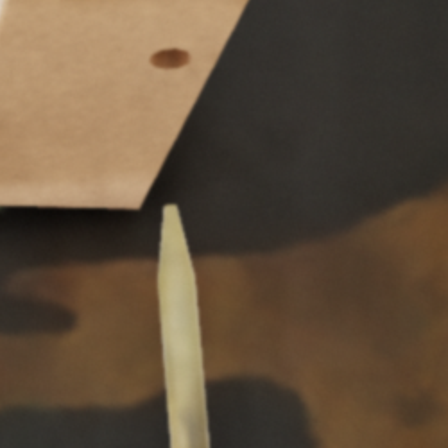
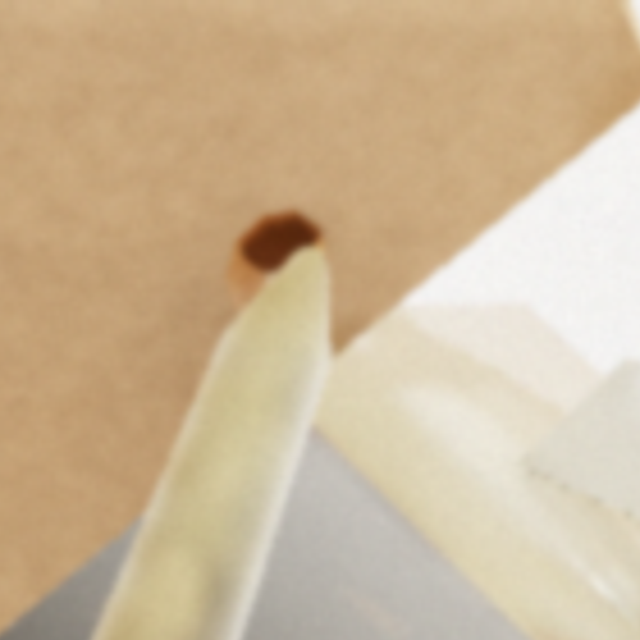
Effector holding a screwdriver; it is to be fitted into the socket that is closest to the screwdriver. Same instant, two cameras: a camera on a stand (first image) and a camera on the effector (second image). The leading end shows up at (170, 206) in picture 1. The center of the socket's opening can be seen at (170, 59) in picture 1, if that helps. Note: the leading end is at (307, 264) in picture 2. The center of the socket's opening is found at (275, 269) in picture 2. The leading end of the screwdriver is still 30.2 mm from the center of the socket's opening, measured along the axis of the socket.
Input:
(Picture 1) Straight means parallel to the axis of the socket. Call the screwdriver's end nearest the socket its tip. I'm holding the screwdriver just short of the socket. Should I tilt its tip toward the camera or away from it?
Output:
Away from the camera.
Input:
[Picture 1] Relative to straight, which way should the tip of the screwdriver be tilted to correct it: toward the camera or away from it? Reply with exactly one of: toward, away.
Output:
away
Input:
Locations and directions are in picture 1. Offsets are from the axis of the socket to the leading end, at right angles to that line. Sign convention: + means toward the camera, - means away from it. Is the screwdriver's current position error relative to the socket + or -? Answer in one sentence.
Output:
The error is +.
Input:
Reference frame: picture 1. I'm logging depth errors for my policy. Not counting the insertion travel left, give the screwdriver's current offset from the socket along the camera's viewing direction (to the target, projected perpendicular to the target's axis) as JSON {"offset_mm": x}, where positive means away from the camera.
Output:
{"offset_mm": -6}
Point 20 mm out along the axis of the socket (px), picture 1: (179, 163)
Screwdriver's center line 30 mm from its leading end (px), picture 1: (187, 392)
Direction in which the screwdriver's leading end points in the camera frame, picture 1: [-0.09, -0.97, 0.21]
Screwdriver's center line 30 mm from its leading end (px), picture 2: (198, 566)
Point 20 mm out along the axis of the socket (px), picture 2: (267, 338)
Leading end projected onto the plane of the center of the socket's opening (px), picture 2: (312, 171)
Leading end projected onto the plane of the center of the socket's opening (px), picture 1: (157, 43)
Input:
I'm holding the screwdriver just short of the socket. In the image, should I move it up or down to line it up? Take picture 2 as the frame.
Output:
down
